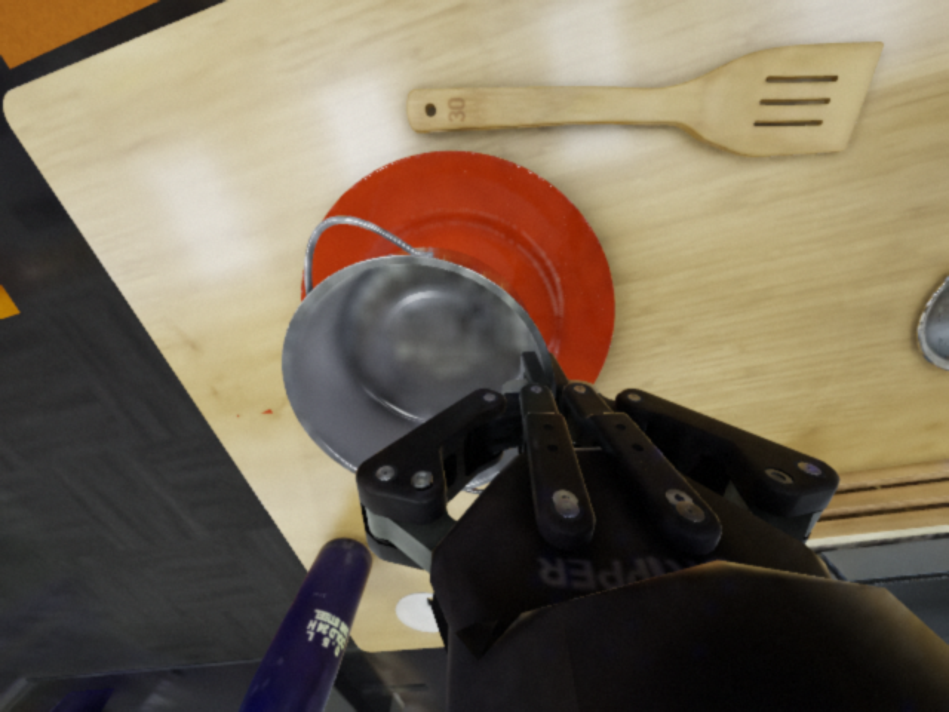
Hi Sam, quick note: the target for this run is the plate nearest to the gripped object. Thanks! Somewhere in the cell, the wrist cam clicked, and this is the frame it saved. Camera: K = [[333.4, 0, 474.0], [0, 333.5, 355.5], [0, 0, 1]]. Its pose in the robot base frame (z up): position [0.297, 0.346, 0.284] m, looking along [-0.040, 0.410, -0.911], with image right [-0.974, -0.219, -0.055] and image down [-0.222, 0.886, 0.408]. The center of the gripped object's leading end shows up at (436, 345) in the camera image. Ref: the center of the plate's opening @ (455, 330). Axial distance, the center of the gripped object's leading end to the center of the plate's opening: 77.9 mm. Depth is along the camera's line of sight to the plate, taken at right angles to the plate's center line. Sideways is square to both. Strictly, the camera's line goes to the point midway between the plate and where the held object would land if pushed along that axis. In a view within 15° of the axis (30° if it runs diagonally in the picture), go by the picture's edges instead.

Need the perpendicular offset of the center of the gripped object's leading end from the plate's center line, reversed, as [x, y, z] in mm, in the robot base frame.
[-6.2, 17.6, 0.0]

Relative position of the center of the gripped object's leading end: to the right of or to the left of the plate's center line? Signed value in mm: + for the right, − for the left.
-8.5

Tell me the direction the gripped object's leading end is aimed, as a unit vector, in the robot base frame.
[0.01, -0.02, -1.00]

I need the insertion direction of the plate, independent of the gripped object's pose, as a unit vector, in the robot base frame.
[0.00, 0.00, -1.00]

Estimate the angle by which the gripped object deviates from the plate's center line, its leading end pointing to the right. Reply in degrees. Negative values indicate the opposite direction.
-1

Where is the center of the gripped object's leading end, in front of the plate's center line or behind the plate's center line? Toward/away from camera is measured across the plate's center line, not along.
In front

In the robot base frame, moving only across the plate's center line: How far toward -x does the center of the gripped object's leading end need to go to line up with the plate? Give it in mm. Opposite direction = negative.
6.2

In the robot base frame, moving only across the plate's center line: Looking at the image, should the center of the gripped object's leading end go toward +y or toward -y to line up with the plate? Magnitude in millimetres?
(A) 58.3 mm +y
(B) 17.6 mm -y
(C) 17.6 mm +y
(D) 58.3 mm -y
C

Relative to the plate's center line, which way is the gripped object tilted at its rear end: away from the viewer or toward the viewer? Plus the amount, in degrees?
1° away

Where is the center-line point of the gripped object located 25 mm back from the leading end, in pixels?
(428, 364)

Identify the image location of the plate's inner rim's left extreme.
(307, 275)

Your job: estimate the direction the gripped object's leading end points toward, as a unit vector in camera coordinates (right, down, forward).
[0.05, -0.42, 0.90]

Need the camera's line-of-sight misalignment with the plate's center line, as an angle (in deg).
21

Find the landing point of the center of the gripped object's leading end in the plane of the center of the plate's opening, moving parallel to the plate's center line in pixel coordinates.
(451, 308)
